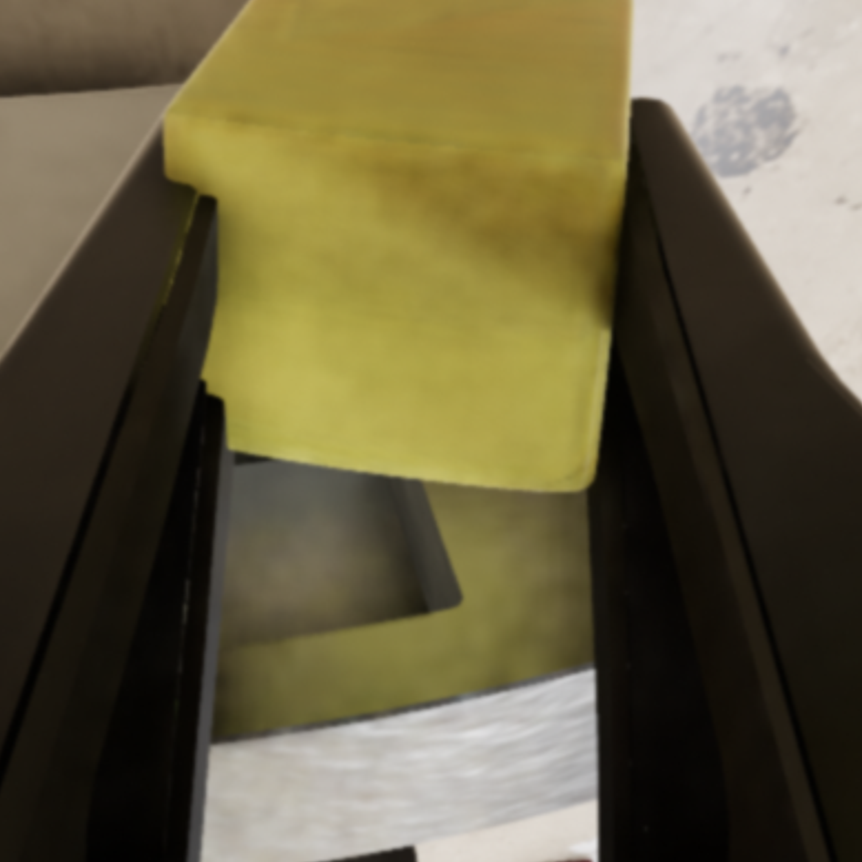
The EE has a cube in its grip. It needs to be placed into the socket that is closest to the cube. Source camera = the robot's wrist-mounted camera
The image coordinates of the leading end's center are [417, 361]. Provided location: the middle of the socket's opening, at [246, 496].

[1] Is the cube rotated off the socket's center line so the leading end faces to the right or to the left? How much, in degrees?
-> 0°

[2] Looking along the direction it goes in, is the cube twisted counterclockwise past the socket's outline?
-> No.

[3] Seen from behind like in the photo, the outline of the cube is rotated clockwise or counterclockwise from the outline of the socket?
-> clockwise

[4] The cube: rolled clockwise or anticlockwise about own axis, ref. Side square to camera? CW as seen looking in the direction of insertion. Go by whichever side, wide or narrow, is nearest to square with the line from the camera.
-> clockwise

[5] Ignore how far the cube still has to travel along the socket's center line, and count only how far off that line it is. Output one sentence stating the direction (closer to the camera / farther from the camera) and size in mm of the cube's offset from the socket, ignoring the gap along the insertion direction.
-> The cube is 1 mm farther from the camera.

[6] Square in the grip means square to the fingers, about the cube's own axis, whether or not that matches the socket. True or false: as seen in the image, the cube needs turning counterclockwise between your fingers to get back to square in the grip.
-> True

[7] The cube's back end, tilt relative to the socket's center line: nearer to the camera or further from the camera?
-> further

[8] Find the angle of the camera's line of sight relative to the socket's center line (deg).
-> 32

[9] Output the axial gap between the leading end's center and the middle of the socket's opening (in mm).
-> 20

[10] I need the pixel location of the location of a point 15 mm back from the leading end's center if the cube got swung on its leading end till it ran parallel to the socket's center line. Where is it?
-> [424, 240]
